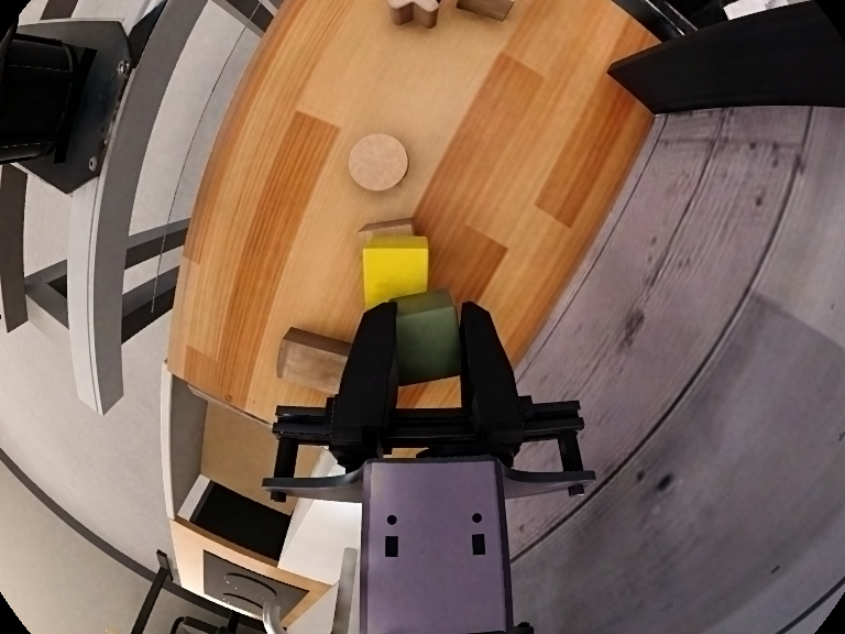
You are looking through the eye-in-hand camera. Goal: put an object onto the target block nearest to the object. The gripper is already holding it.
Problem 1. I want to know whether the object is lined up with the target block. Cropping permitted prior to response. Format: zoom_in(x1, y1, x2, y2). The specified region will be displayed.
zoom_in(330, 190, 560, 420)
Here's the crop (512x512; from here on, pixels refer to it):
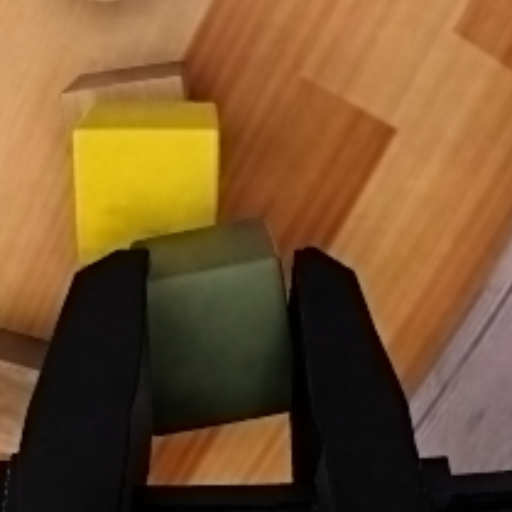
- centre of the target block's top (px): [146, 200]
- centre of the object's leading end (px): [210, 295]
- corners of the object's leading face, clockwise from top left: [128, 239], [265, 213], [288, 348], [158, 371]
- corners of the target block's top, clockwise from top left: [70, 128], [220, 128], [218, 269], [77, 268]
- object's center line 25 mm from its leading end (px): [213, 347]
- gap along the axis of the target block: 3.6 mm
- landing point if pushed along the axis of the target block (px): [210, 288]
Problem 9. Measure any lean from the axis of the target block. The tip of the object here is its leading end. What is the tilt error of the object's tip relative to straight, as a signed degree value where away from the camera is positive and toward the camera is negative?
+4°
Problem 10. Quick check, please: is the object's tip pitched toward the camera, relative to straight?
No
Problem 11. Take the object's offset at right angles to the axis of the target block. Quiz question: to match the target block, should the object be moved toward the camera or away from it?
Toward it
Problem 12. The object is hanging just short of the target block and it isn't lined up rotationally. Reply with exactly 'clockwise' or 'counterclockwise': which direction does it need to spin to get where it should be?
clockwise
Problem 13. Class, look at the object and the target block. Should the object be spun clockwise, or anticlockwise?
clockwise
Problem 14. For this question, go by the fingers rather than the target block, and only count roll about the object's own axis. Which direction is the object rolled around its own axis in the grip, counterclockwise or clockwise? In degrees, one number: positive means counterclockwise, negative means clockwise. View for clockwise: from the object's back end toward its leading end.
10
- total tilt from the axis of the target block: 4 deg
